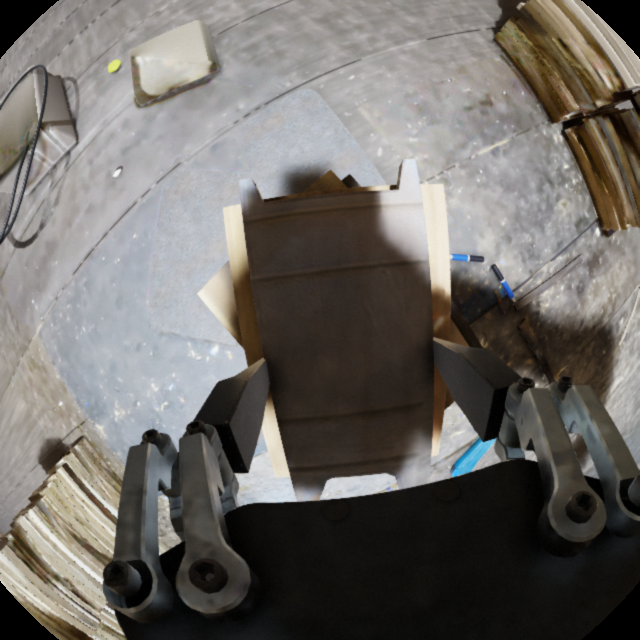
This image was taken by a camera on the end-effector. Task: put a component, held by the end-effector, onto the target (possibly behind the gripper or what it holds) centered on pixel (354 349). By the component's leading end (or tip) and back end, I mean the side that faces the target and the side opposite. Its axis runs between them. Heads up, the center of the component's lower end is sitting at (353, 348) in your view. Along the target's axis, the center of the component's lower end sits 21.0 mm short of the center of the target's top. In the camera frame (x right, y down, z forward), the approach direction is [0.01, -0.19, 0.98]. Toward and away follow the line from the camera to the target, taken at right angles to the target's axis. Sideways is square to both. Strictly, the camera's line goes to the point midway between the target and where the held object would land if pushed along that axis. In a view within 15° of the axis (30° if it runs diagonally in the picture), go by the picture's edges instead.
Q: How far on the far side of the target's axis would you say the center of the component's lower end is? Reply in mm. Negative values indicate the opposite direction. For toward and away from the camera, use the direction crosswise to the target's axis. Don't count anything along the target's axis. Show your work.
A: Leading end at (353, 348), target at (354, 349)
Gap along the axis ≈ 21.0 mm
Pushed straight on, it lands at (349, 336)
Its miss has a component of 13.9 px nearer to the camera
Scale that way ≈ 1.79 px/mm
Offset = 13.9 / 1.79 = 7.8 mm
Final answer: -7.8
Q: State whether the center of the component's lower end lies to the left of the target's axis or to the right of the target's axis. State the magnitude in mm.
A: Left, 0.2 mm
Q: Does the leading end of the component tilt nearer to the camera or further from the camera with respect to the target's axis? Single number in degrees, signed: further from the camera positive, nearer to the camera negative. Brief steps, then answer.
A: If it were straight, the component would be seen about 18° from end-on
It's seen about 11° from end-on
Its back end leans 18 - 11 = 7° nearer to the camera, so its leading end points further from the camera
Final answer: 7
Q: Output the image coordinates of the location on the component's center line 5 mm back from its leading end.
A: (354, 349)
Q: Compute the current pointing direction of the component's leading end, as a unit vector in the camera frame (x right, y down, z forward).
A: [0.03, -0.07, 1.00]
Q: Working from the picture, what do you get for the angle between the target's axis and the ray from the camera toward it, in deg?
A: 18 deg
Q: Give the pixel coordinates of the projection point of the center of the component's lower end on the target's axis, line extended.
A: (359, 362)
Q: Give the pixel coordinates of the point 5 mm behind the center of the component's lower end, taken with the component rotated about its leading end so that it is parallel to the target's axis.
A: (354, 351)
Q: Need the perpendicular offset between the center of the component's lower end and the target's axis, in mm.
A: 7.8 mm
